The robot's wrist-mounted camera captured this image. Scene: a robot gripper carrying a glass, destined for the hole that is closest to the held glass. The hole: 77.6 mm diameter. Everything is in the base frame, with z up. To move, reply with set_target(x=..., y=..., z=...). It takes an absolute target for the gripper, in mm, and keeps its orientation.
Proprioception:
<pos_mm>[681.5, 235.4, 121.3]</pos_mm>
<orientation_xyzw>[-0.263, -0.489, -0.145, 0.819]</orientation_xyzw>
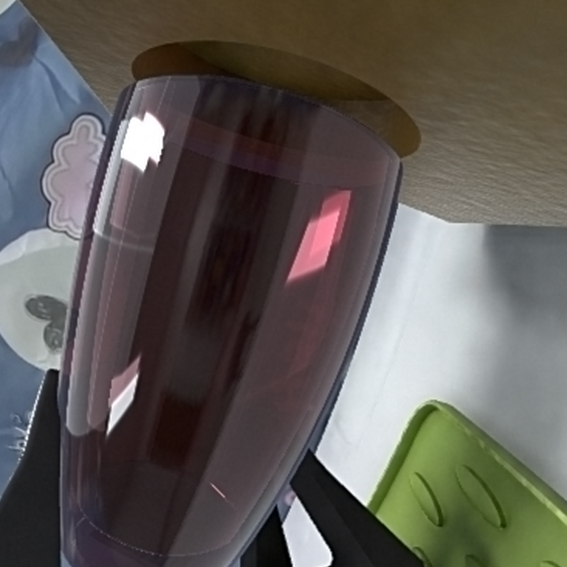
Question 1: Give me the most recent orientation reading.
[-0.263, -0.489, -0.145, 0.819]
